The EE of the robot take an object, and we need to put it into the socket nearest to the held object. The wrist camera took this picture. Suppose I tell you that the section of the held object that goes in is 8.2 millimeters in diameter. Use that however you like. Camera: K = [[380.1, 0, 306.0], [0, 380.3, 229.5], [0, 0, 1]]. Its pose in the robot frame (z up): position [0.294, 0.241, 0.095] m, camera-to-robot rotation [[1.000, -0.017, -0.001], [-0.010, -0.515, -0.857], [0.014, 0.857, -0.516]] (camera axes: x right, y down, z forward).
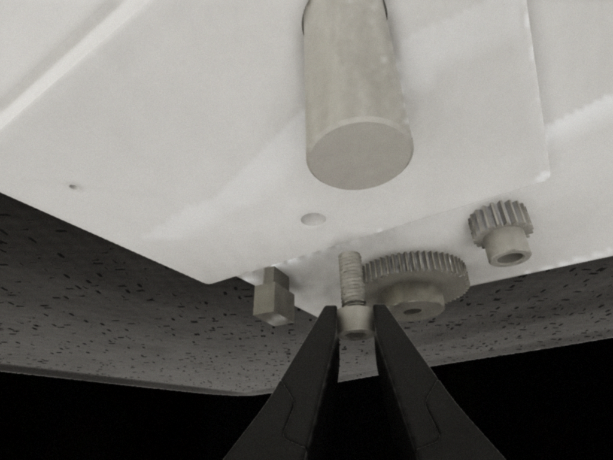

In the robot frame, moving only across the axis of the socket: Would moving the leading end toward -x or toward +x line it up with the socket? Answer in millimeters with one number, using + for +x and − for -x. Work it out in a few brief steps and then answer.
Move to the right ≈ -12.3 mm, along [1.00, 0.07, 0.00]
Move away from the viewer ≈ -5.4 mm, along [0.07, -1.00, 0.00]
x: -12.3 × 1.0 + -5.4 × 0.07 = -12.7 mm
=> -12.7
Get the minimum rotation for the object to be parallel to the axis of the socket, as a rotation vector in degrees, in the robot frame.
[0, 0, 0]
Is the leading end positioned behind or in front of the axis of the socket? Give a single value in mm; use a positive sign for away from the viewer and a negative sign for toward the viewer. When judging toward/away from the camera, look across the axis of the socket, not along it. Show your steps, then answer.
Leading end at [349, 255], socket at [313, 220]
Gap along the axis ≈ 12.6 mm
Pushed straight in, it lands at [347, 226]
Its miss has a component of 7.8 px away from the viewer
Scale that way ≈ 1.43 px/mm
Offset = 7.8 / 1.43 = 5.5 mm
=> 5.5
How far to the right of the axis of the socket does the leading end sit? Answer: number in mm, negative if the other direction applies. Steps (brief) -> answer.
Leading end at [349, 255], socket at [313, 220]
Gap along the axis ≈ 12.6 mm
Pushed straight in, it lands at [347, 226]
Its miss has a component of 33.3 px to the right
Scale that way ≈ 2.71 px/mm
Offset = 33.3 / 2.71 = 12.3 mm
=> 12.3
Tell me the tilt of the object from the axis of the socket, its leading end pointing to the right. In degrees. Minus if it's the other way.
0
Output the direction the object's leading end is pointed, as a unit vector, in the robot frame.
[-0.01, 0.00, -1.00]
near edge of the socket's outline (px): [312, 213]
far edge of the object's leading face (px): [349, 261]
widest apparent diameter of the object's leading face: 23 px
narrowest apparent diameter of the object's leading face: 10 px
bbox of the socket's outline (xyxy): [301, 213, 325, 226]
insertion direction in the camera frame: [-0.01, -0.86, 0.52]
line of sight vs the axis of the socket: 58°
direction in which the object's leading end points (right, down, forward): [-0.02, -0.86, 0.51]
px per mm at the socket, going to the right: 2.7
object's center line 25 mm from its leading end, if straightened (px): [355, 324]
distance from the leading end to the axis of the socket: 13.4 mm
